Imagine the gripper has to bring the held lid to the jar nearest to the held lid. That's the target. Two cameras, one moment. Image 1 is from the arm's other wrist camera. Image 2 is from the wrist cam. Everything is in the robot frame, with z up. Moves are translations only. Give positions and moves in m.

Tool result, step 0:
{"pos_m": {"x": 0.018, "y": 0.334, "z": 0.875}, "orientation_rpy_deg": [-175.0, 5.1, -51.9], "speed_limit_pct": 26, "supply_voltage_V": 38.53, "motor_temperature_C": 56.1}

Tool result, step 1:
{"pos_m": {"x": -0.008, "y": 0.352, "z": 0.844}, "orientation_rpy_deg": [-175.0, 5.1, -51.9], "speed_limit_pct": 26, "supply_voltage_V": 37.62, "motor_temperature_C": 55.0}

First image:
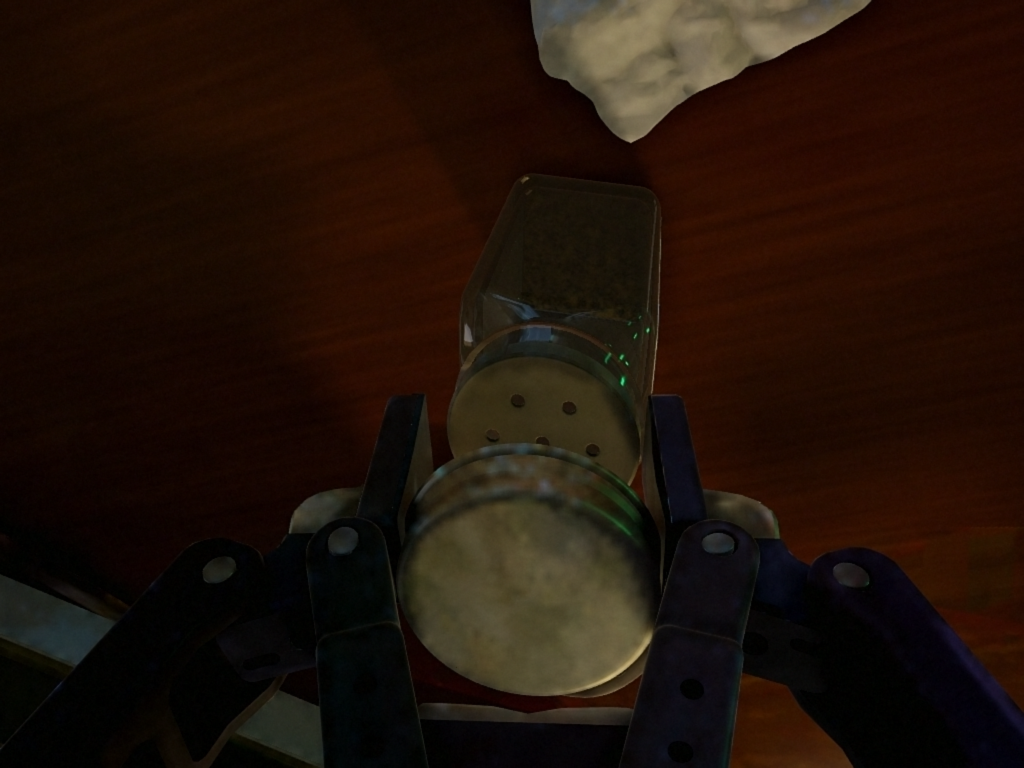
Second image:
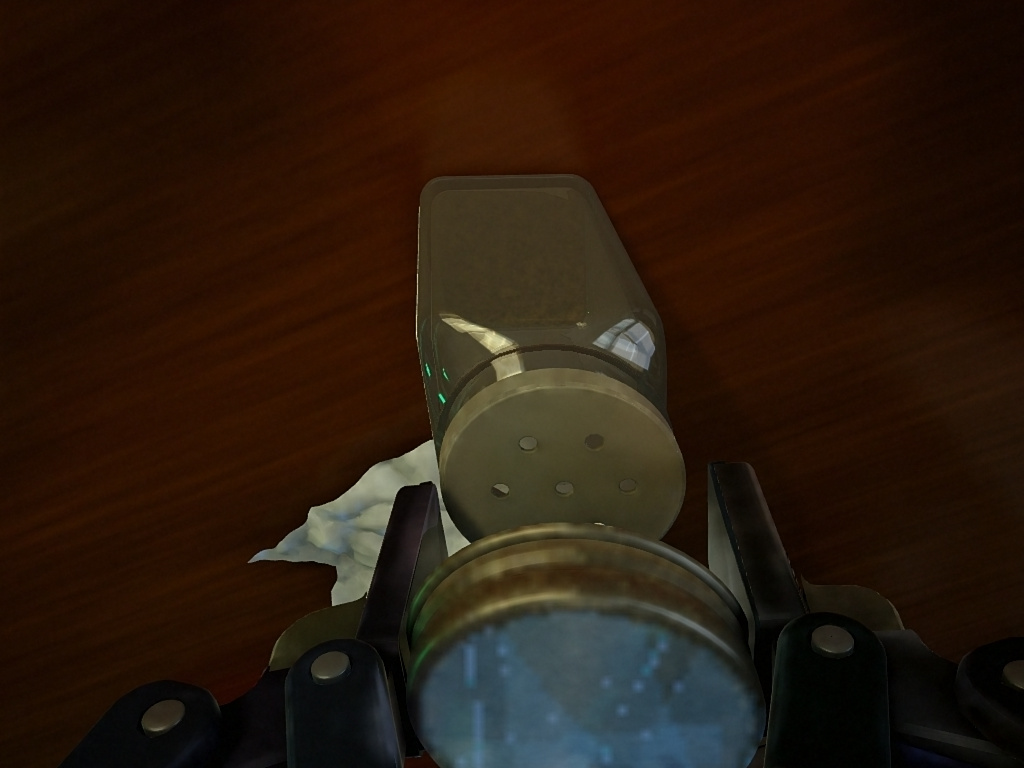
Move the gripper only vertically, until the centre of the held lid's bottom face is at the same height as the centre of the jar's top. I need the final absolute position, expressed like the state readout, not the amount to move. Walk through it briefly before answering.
Now at {"x": -0.008, "y": 0.352, "z": 0.844}
Move by {"x": 0.000, "y": 0.000, "z": -0.034}
x: -0.008 + 0.000 = -0.008
y: 0.352 + 0.000 = 0.352
z: 0.844 - 0.034 = 0.810
Final answer: {"x": -0.008, "y": 0.352, "z": 0.810}
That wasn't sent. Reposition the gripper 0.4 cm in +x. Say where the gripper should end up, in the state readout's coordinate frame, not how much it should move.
{"x": -0.004, "y": 0.352, "z": 0.844}
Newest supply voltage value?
37.62 V
